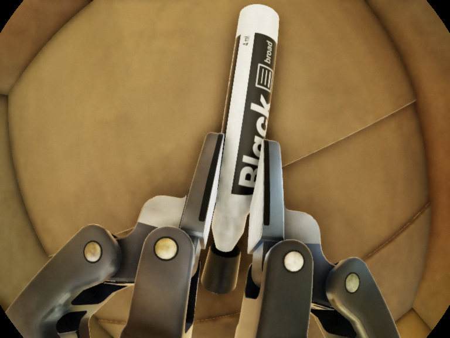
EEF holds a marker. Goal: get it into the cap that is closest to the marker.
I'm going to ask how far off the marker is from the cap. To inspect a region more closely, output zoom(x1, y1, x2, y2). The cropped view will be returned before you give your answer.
zoom(160, 140, 290, 270)
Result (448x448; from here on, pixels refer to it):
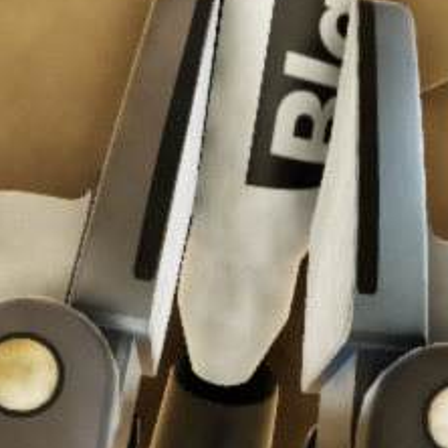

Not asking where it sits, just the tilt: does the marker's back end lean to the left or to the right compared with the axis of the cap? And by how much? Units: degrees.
1 deg left

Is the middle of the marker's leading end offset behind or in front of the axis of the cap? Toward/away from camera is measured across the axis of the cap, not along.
In front

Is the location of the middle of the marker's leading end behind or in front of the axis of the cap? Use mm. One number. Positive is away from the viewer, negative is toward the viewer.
-2.6

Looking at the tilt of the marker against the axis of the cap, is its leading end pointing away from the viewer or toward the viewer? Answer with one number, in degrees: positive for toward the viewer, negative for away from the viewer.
-1

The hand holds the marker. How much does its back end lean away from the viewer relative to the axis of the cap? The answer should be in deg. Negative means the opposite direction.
-1

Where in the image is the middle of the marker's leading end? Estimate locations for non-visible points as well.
(221, 368)

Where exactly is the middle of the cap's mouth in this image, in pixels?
(225, 377)

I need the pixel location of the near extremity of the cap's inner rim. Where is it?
(219, 406)

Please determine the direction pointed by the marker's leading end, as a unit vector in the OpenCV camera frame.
[-0.15, 0.98, 0.15]

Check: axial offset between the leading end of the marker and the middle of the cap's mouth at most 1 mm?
No

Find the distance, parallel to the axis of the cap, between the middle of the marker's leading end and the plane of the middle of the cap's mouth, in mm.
2.9 mm

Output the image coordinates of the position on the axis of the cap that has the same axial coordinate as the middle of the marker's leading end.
(228, 360)

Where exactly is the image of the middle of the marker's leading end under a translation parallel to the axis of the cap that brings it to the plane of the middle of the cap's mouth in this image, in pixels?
(218, 386)
